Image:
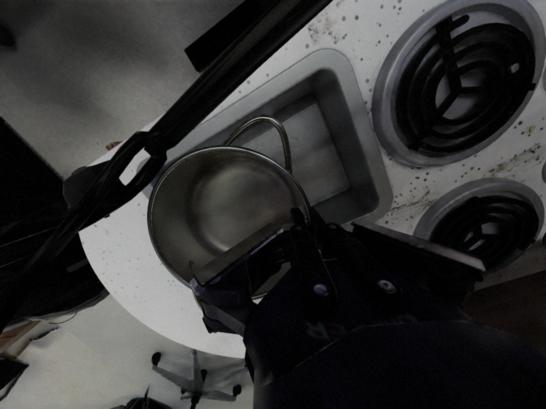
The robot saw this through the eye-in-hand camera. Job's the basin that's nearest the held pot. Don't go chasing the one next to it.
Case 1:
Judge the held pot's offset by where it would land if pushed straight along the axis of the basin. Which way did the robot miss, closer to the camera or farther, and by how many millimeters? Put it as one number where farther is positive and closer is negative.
+21 mm
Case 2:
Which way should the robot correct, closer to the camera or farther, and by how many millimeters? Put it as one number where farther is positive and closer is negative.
-21 mm
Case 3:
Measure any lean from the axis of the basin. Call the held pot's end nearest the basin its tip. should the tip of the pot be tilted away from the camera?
no
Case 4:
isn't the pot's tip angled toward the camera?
no
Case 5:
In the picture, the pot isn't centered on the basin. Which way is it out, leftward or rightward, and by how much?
Leftward, 16 mm
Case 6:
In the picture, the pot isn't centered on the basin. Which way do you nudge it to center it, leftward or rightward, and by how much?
Rightward, 16 mm
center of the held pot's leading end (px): [244, 210]
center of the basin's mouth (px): [264, 192]
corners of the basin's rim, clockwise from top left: [142, 177], [332, 60], [383, 208], [222, 275]
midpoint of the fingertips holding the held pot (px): [302, 216]
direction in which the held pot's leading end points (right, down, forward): [0.03, -0.26, 0.97]
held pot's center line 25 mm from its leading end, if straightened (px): [239, 220]
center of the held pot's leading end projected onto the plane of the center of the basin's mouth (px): [246, 204]
